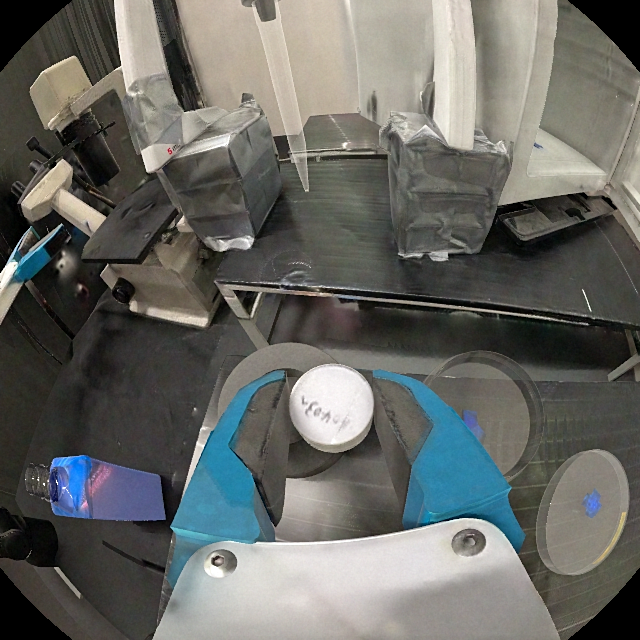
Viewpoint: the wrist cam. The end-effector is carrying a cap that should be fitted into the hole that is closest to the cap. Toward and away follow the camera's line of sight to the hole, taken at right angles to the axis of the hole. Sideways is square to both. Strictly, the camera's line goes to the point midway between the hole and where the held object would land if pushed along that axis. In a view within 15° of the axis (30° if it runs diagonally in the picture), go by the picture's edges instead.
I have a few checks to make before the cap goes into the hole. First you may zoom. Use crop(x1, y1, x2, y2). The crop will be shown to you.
crop(190, 240, 550, 600)
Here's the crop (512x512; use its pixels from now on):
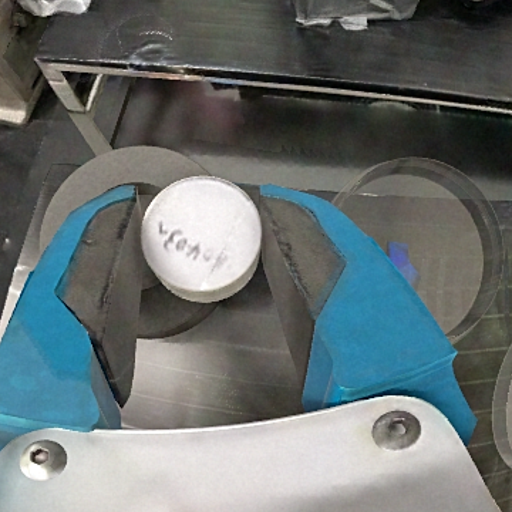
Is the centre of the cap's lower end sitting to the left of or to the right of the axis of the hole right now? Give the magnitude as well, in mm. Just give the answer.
Right, 20.8 mm
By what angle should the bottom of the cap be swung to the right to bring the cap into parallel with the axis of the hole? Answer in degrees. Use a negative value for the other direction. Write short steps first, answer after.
Bottom at [205, 248]
20 mm back along its center line: [201, 234]
If it were straight, that would be at [199, 233]
The difference has a component of 0.1 px to the right
At about 3.1 px/mm, that's 0.1 / 3.1 = 0.0 mm
Its tail end leans asin(0.0 / 20) = 0° that way
Final answer: 0
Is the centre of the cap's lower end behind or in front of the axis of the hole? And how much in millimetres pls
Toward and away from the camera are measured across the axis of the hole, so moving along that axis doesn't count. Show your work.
Bottom at [205, 248], hole at [131, 234]
Gap along the axis ≈ 4.7 mm
Pushed straight in, it lands at [206, 251]
Its miss has a component of 54.3 px toward the viewer
Scale that way ≈ 2.44 px/mm
Offset = 54.3 / 2.44 = 22.3 mm
Final answer: In front, 22.3 mm
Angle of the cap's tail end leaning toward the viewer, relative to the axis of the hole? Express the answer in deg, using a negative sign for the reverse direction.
2
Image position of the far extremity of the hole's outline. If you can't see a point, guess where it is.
[105, 191]
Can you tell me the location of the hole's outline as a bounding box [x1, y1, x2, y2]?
[77, 182, 188, 291]
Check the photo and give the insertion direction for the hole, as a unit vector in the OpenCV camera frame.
[0.13, 0.55, 0.82]
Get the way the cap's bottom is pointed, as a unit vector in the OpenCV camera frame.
[0.11, 0.53, 0.84]
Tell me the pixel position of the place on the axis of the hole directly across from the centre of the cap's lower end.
[128, 231]
